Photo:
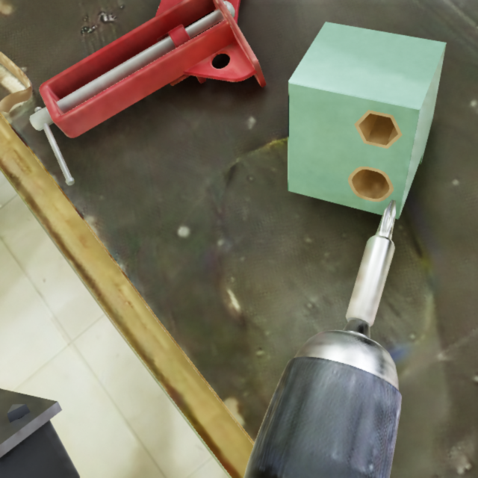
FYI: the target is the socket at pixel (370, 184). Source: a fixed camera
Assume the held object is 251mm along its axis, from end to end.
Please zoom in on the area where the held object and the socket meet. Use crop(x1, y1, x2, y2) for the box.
crop(320, 110, 470, 260)
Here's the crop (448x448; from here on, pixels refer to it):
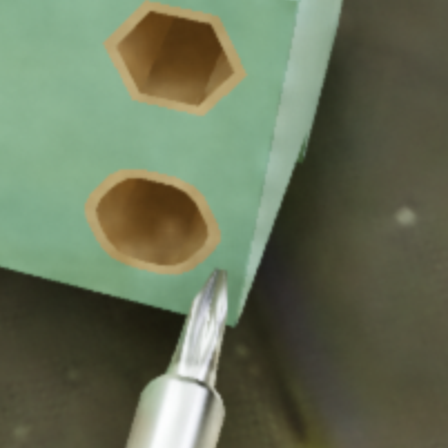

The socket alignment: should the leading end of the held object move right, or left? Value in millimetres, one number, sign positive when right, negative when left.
-9.9

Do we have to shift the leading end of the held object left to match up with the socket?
yes

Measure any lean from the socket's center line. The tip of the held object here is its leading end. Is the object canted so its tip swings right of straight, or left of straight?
Left

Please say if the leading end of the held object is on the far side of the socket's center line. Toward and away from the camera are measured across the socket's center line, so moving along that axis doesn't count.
yes

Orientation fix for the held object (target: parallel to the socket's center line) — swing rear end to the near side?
yes

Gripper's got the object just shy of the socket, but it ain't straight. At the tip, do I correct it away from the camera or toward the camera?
Away

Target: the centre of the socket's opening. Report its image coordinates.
(151, 222)

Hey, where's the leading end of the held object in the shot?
(221, 269)

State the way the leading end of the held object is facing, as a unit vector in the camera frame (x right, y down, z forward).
[0.33, -0.85, 0.42]

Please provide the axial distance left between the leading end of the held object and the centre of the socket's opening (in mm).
2.6

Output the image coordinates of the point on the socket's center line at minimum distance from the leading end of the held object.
(146, 236)
